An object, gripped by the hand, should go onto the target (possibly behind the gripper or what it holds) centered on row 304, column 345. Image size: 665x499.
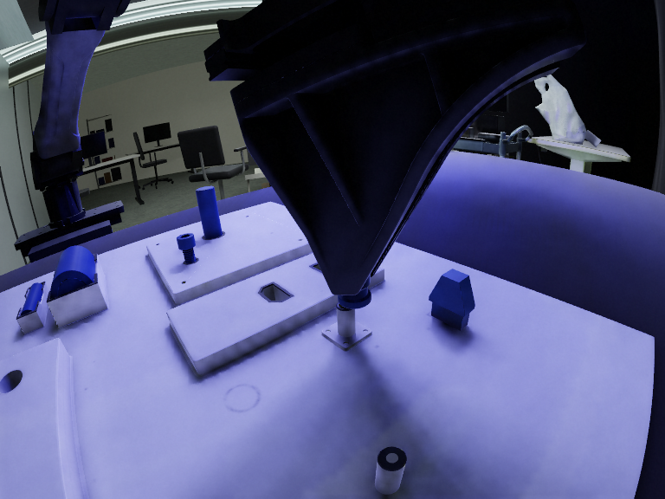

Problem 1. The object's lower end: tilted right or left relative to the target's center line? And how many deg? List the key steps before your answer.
Lower end at (354, 300)
10 mm back along its center line: (353, 280)
If it were straight, that would be at (354, 280)
The difference has a component of 0.3 px left
At about 2.37 px/mm, that's 0.3 / 2.37 = 0.1 mm
Its top leans asin(0.1 / 10) = 1° that way, so its lower end points right
Final answer: Right, 1°
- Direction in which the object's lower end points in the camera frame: [0.07, 0.91, 0.42]
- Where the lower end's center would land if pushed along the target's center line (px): (354, 304)
